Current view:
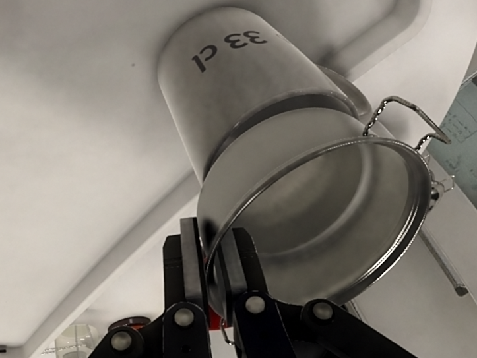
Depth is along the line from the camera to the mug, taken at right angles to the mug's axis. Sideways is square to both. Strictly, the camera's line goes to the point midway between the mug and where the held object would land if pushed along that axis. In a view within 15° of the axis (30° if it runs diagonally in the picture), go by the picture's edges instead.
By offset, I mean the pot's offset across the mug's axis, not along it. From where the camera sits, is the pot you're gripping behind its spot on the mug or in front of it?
Behind

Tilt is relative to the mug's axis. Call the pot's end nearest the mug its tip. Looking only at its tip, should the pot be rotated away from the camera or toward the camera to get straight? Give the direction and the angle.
Toward the camera, 12°

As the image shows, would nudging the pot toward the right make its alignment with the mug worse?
No

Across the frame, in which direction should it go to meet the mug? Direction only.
right

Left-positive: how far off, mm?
6 mm
